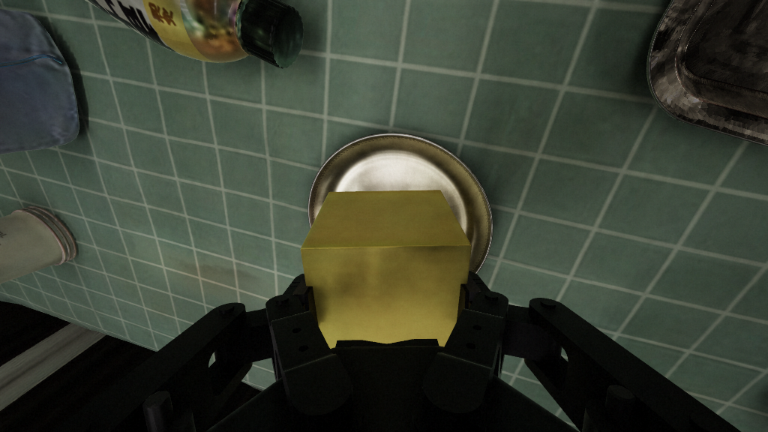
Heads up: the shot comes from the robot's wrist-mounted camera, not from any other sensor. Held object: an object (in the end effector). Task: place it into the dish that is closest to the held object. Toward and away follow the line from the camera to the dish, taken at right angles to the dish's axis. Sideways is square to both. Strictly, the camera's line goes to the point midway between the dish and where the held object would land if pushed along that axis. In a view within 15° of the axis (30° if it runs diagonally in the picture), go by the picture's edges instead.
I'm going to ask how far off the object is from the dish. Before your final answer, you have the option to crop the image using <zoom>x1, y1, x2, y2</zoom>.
<zoom>230, 62, 600, 432</zoom>
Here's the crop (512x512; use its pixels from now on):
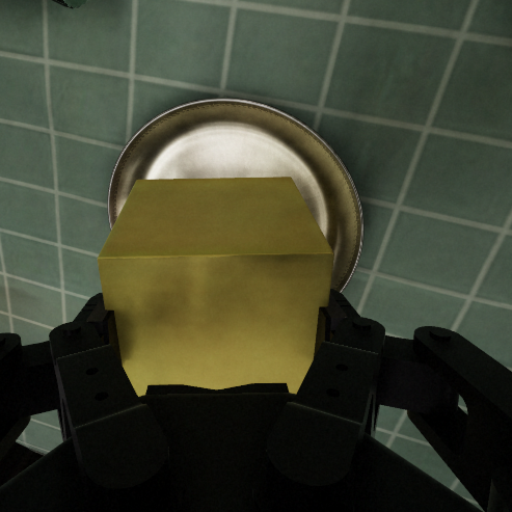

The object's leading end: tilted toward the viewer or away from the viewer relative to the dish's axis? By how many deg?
6° away

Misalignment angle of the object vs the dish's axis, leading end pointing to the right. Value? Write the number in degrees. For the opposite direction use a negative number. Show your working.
Leading end at x=214, y=245
50 mm back along its center line: x=215, y=310
If it were straight, that would be at x=182, y=308
The difference has a component of 30.5 px to the right
At about 2.65 px/mm, that's 30.5 / 2.65 = 11.5 mm
Its back end leans asin(11.5 / 50) = 13° that way, so its leading end points to the left
Answer: -13

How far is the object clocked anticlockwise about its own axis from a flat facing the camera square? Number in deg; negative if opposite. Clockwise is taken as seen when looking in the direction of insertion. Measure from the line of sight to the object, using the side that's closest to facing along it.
0

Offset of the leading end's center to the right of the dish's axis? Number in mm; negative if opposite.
-1.4

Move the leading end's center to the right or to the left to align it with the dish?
Right
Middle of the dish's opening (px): x=224, y=230
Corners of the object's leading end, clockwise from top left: x=135, y=178, x=291, y=176, x=282, y=303, x=148, y=305
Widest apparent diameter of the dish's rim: 252 px
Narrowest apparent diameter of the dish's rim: 220 px
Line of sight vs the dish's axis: 30°
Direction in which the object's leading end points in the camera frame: [-0.01, -0.41, 0.91]
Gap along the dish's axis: 18.0 mm
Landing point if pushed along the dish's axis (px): x=222, y=229
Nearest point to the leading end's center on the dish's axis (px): x=216, y=247
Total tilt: 15°
